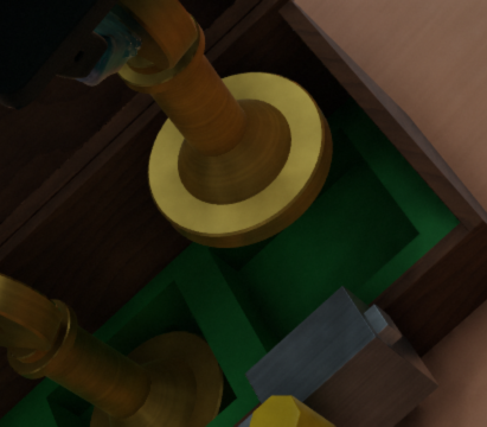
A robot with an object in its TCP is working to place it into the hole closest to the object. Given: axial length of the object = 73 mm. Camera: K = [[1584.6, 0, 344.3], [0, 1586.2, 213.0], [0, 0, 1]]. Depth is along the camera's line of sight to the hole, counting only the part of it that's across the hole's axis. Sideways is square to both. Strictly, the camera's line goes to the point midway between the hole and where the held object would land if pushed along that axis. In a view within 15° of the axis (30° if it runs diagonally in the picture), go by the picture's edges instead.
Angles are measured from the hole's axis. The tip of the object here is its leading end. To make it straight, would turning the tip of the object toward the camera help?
Yes

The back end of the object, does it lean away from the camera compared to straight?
No

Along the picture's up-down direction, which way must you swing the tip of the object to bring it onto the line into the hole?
Upward

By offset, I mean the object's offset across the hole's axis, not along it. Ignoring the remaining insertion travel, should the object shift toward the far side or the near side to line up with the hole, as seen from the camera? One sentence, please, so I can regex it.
It should shift toward the far side.

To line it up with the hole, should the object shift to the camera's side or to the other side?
the other side

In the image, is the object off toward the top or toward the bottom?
Top

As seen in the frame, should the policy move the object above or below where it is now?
Below

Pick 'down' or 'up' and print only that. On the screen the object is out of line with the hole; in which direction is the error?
up
